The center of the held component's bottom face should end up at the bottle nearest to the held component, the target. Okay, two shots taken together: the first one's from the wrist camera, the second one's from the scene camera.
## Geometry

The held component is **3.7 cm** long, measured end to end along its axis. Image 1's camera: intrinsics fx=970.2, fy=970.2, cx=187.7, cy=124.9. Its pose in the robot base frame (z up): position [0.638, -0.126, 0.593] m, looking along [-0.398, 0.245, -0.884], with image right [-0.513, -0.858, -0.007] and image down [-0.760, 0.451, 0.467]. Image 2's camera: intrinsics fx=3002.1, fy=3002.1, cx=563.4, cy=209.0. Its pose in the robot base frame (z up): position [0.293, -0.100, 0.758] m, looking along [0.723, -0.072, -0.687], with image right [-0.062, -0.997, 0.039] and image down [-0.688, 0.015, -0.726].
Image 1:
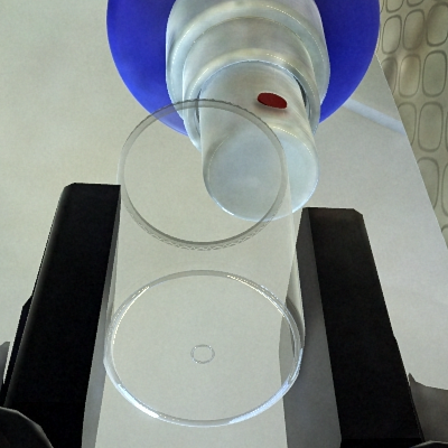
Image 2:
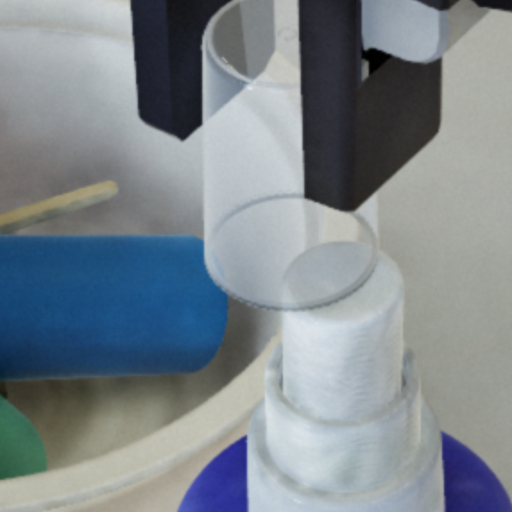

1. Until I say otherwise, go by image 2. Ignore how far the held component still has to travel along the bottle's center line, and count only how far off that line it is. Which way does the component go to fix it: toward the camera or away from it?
Toward the camera, 4.7 mm.

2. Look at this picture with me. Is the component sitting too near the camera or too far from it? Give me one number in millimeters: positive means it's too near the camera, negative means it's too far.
-4.7 mm

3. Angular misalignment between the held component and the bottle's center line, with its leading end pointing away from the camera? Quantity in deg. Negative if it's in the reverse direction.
-1

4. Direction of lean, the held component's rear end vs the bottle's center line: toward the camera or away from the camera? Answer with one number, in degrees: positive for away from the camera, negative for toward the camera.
1
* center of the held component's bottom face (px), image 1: (202, 175)
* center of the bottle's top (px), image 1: (261, 175)
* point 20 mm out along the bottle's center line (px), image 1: (272, 262)
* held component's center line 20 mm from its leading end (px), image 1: (202, 259)
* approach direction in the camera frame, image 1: [0.01, -0.47, 0.88]
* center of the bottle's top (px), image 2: (342, 280)
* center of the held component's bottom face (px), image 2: (291, 251)
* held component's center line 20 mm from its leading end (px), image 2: (289, 137)
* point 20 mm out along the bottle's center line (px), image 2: (340, 168)
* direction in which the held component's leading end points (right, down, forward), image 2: [-0.05, 0.74, 0.67]
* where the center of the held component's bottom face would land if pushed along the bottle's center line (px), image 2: (291, 256)
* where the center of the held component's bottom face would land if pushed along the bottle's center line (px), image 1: (202, 172)

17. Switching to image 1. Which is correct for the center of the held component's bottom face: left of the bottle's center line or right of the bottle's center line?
left

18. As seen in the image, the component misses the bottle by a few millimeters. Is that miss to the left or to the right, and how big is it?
To the left, 8.0 mm

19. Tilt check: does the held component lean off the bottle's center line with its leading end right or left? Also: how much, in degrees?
0 degrees
